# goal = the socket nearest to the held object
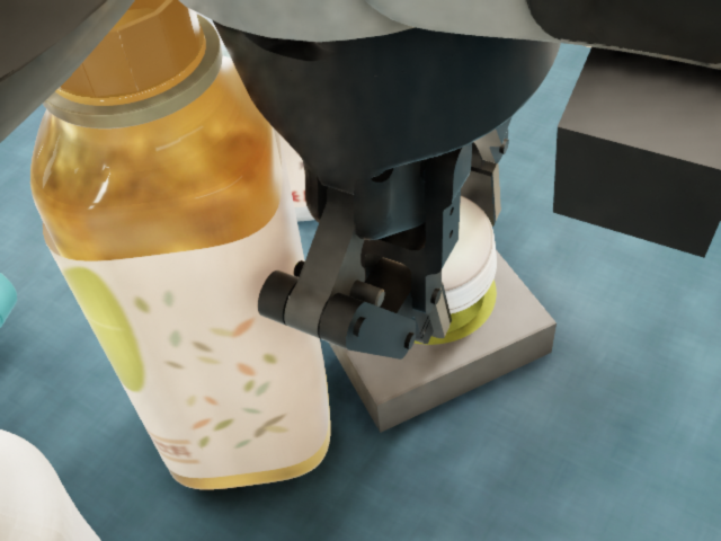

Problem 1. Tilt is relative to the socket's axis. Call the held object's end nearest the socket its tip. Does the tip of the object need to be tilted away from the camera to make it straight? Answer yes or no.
no
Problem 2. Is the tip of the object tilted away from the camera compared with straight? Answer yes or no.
yes
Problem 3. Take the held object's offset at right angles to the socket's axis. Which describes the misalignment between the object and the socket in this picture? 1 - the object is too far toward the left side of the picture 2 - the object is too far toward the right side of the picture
2
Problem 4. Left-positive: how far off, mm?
-4 mm
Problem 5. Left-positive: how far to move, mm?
4 mm
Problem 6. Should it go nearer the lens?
No
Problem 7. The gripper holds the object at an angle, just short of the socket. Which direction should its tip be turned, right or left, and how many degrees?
Left, 5 degrees
